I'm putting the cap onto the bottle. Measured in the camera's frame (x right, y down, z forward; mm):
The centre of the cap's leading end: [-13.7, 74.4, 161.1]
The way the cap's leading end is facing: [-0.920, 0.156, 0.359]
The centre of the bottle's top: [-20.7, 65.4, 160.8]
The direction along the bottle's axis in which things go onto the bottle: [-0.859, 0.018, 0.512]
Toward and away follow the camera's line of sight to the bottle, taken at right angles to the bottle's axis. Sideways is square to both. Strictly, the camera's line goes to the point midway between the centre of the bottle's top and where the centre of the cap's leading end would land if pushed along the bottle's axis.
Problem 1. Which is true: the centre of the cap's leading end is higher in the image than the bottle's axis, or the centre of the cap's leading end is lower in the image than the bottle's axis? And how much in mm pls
Lower, 6.3 mm

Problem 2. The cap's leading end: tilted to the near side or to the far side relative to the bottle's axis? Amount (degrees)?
Near side, 5 deg

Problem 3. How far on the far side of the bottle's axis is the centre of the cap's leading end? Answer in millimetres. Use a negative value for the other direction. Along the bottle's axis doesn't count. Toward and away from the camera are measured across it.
7.7

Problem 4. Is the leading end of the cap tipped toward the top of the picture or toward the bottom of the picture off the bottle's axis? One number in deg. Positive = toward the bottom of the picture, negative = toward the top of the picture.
11
